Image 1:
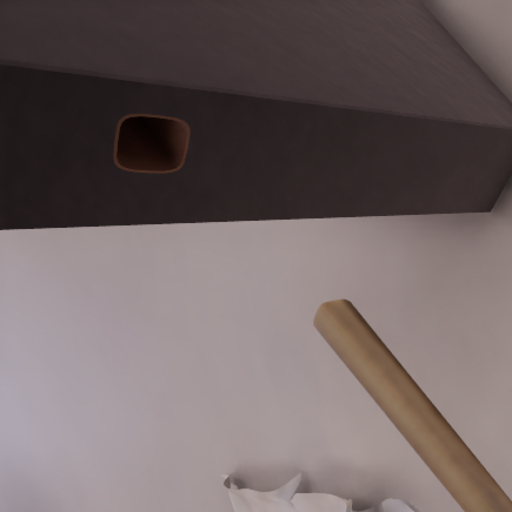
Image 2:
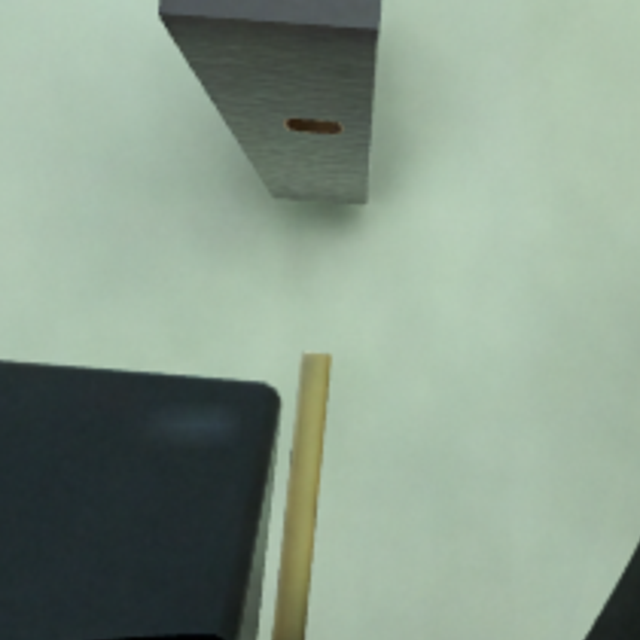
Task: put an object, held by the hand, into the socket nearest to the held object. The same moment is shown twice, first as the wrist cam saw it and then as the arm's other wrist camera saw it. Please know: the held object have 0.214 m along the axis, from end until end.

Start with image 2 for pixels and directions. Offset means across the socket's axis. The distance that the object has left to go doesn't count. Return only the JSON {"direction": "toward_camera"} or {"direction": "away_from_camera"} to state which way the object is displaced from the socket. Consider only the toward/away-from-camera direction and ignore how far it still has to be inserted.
{"direction": "away_from_camera"}
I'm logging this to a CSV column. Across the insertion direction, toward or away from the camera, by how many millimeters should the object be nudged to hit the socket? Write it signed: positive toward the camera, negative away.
3
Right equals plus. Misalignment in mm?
3 mm
